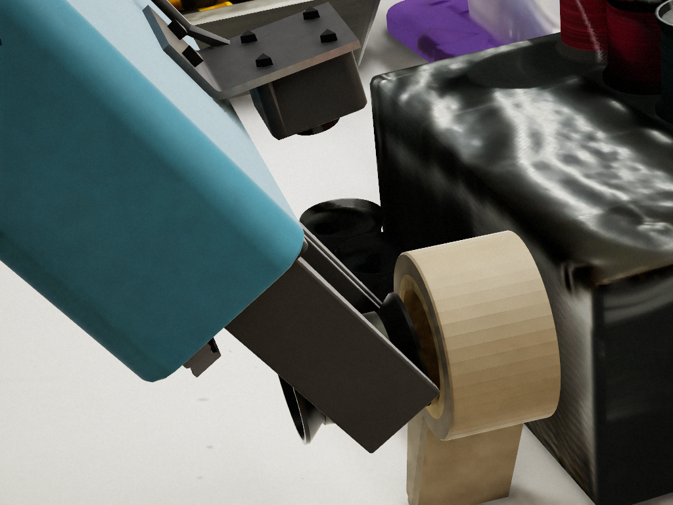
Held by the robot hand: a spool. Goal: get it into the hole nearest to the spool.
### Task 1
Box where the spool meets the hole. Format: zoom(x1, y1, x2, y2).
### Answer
zoom(220, 170, 490, 440)
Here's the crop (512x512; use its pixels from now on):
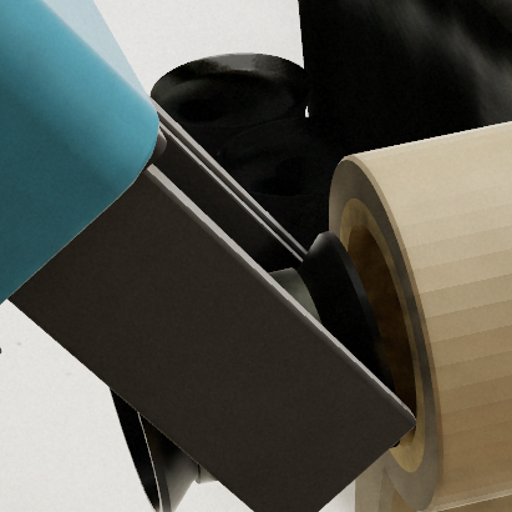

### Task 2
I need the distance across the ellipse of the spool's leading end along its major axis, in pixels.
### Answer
225 px

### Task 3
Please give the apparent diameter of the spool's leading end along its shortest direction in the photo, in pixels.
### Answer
37 px

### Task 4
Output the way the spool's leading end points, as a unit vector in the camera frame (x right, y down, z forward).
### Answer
[0.95, -0.29, 0.14]

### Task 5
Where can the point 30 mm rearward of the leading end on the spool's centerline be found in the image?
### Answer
[154, 404]

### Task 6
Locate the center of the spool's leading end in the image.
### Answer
[361, 338]

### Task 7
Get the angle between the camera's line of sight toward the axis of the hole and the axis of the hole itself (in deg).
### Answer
77 deg

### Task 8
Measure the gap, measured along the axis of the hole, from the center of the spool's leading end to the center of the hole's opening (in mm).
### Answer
4 mm

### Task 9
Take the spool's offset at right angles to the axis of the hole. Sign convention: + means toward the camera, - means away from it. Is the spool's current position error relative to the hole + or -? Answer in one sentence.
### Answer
The error is +.

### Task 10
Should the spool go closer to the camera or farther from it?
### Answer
Farther

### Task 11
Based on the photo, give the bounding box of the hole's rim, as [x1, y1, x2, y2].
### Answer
[347, 224, 416, 447]

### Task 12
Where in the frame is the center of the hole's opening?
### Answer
[381, 335]

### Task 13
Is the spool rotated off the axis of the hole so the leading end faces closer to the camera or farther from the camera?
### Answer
closer

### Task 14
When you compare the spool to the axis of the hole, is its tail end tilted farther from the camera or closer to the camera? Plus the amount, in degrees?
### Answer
farther, 3 deg

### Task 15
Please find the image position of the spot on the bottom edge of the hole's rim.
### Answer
[405, 447]

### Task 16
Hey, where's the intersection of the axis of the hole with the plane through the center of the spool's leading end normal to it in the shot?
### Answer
[356, 340]
